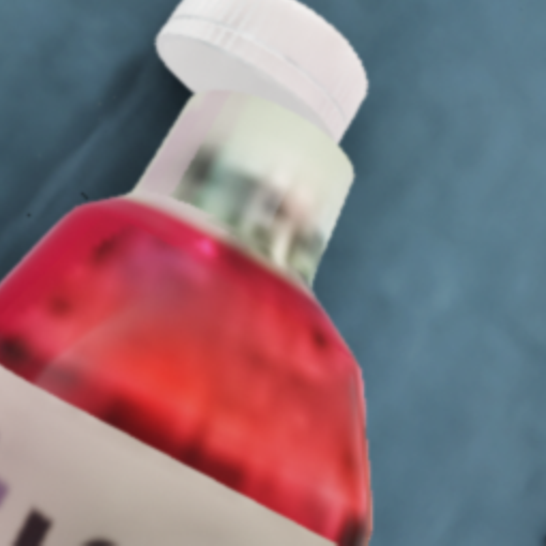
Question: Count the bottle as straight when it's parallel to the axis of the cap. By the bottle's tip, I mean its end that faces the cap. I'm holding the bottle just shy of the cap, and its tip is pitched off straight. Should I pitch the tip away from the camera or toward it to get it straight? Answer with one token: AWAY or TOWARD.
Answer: TOWARD
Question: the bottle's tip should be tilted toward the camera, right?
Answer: yes
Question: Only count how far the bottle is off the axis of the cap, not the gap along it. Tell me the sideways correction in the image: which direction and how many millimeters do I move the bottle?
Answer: Left, 8.6 mm
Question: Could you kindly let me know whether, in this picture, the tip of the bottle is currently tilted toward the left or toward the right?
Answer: The tip is tilted toward the left.
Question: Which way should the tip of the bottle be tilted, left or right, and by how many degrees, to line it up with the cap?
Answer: Right, 4 degrees
